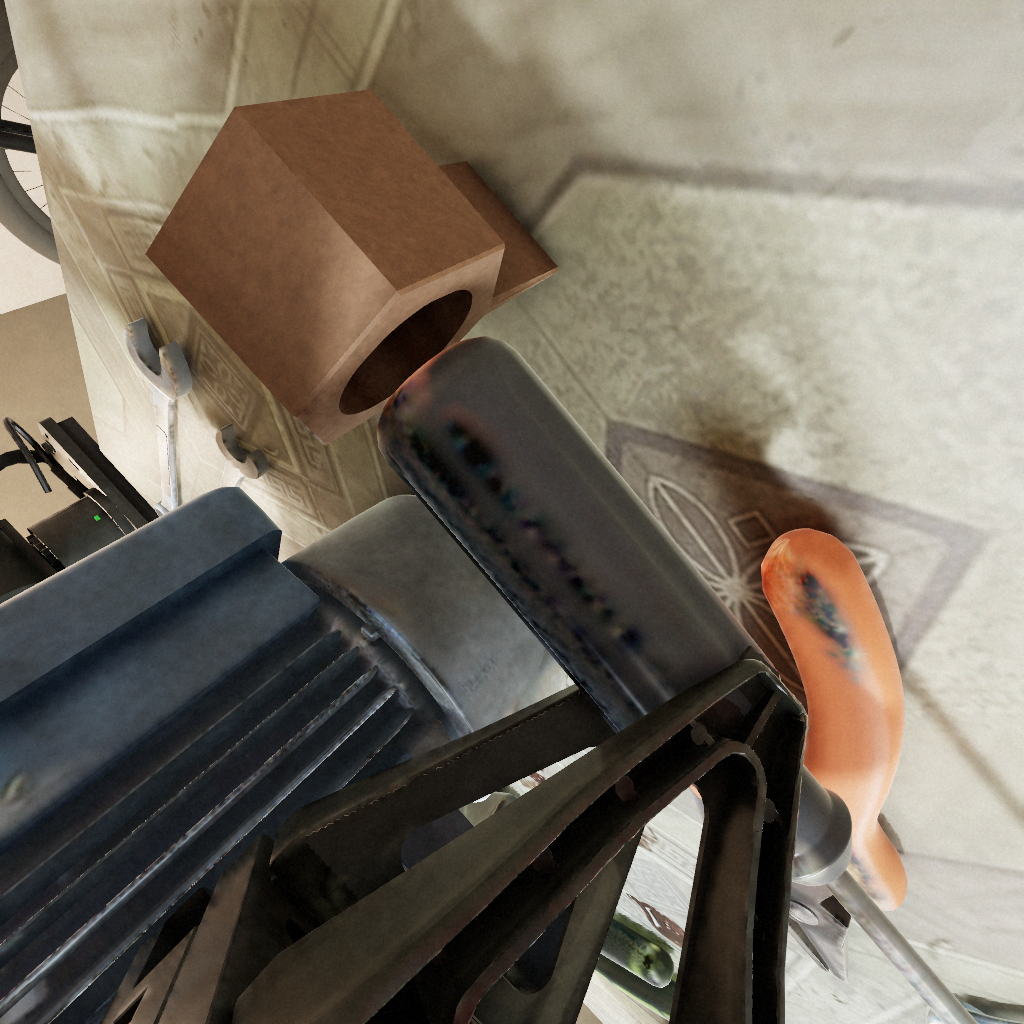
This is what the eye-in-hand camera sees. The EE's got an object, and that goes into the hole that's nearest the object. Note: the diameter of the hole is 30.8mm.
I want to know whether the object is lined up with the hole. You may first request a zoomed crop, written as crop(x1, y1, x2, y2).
crop(90, 130, 680, 720)
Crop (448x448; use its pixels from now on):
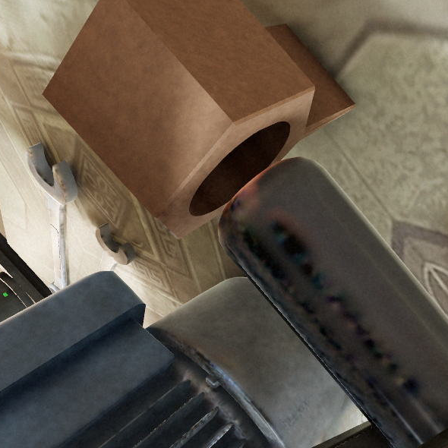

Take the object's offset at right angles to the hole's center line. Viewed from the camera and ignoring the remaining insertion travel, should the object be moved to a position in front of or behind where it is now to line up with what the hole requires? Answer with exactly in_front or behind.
behind

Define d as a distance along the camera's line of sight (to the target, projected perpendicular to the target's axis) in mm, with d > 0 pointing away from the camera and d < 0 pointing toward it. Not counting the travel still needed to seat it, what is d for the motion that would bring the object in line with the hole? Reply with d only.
5.1

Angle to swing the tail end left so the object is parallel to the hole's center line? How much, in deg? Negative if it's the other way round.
-2
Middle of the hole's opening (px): [241, 171]
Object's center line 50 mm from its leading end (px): [397, 359]
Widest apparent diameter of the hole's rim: 133 px
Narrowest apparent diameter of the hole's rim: 37 px
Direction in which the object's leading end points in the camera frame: [-0.64, -0.77, -0.05]
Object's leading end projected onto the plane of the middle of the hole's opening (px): [236, 166]
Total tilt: 2°
